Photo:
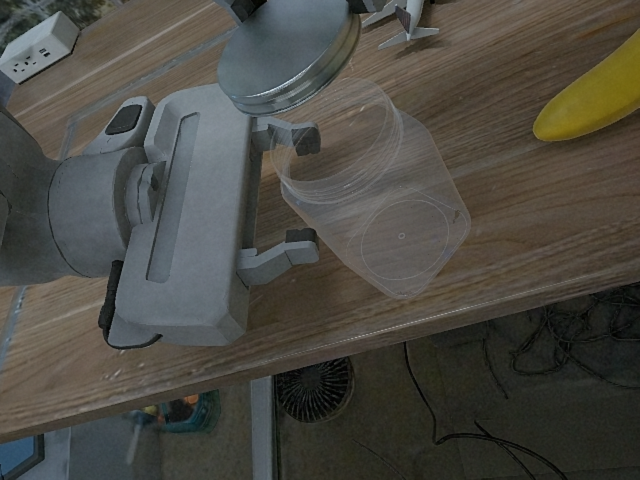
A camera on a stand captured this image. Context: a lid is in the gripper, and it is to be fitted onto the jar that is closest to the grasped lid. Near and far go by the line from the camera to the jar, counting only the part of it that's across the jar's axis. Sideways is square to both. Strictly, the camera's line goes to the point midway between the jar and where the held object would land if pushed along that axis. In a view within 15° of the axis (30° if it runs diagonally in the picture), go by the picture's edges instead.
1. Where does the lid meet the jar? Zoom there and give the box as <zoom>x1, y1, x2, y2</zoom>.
<zoom>210, 0, 500, 290</zoom>
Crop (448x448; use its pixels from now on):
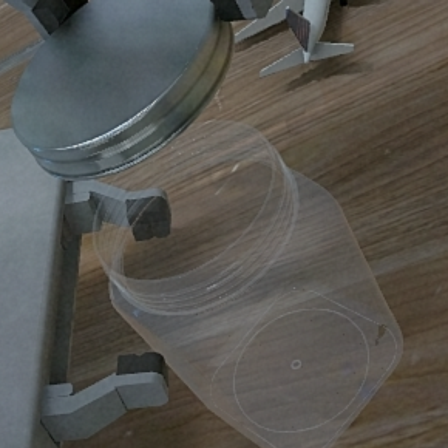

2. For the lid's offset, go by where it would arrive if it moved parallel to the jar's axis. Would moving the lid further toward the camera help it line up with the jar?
Yes

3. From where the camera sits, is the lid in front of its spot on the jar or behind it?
behind

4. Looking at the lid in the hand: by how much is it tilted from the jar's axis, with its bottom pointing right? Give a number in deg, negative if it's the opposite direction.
1

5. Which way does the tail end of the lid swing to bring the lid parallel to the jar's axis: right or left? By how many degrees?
right, 1 degree

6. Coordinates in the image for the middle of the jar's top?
(179, 197)

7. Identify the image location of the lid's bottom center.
(128, 88)

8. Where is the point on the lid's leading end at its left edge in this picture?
(36, 160)

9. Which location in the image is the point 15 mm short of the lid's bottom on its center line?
(105, 56)

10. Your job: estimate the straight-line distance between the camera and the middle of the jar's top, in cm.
30.5 cm

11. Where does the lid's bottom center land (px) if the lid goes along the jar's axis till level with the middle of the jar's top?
(172, 154)
